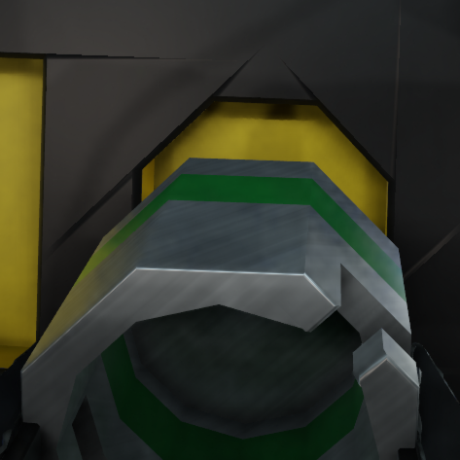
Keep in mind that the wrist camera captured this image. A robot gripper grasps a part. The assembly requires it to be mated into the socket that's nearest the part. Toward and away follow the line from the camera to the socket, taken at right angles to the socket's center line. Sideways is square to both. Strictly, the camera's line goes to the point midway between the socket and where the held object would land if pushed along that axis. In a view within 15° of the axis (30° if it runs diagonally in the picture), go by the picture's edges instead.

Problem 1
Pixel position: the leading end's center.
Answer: (249, 298)
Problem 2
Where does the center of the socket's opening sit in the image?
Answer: (259, 230)
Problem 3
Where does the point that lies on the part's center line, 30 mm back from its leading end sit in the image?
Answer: (217, 456)
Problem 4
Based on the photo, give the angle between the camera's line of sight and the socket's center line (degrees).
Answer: 20°
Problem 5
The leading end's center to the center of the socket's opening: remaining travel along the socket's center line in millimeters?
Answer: 24.8 mm
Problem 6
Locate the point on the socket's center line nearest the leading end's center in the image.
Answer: (235, 289)
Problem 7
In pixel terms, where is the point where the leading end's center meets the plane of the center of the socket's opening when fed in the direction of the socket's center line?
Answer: (271, 237)
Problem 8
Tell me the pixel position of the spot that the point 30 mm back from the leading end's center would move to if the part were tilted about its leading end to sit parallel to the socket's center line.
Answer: (206, 421)
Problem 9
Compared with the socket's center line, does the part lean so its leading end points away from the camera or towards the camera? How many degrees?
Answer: towards, 6°
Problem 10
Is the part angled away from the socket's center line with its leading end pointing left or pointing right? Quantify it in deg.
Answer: left, 5°
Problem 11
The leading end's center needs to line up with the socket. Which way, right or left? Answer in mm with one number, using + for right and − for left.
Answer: -2.3
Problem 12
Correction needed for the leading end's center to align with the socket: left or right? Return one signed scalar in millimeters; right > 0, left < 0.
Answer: -2.3
